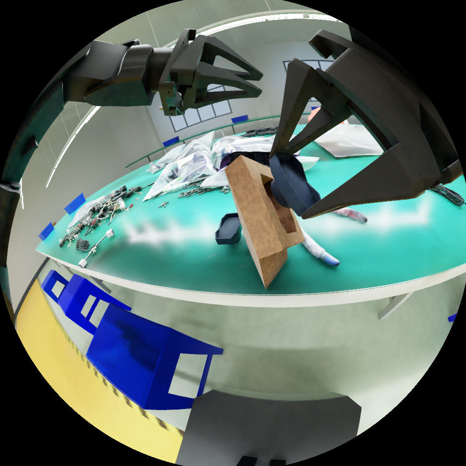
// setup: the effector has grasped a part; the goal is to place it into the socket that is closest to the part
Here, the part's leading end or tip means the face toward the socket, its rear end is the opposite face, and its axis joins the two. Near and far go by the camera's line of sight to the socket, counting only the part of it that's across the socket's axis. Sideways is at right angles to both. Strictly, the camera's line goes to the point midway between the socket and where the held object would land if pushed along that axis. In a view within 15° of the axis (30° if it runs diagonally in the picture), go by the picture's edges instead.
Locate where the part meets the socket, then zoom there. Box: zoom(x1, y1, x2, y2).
zoom(210, 120, 340, 250)
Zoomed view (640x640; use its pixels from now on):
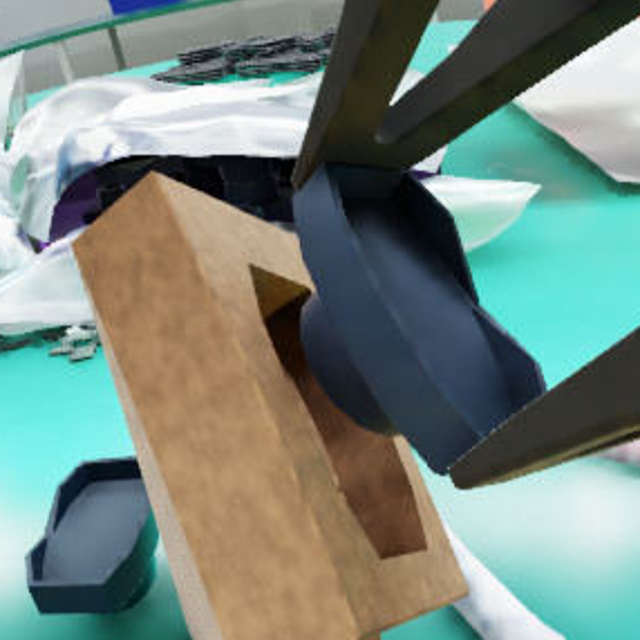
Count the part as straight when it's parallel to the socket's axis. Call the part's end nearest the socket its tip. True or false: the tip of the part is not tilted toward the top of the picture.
True
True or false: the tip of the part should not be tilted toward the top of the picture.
False
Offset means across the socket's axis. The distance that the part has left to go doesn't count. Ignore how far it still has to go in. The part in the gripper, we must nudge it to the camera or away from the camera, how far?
Away from the camera, 2.4 mm.
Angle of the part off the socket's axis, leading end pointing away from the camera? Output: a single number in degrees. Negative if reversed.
22
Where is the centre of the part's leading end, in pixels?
[358, 366]
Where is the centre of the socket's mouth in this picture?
[343, 406]
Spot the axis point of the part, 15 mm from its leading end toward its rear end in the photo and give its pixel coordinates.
[411, 318]
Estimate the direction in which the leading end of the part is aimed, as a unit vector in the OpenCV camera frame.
[-0.34, 0.34, 0.88]
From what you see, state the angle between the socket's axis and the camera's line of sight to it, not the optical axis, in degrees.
70
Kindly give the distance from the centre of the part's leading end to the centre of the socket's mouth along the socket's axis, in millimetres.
7.0
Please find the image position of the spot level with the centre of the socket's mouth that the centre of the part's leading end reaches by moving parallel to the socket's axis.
[325, 386]
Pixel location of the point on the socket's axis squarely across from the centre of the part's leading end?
[375, 388]
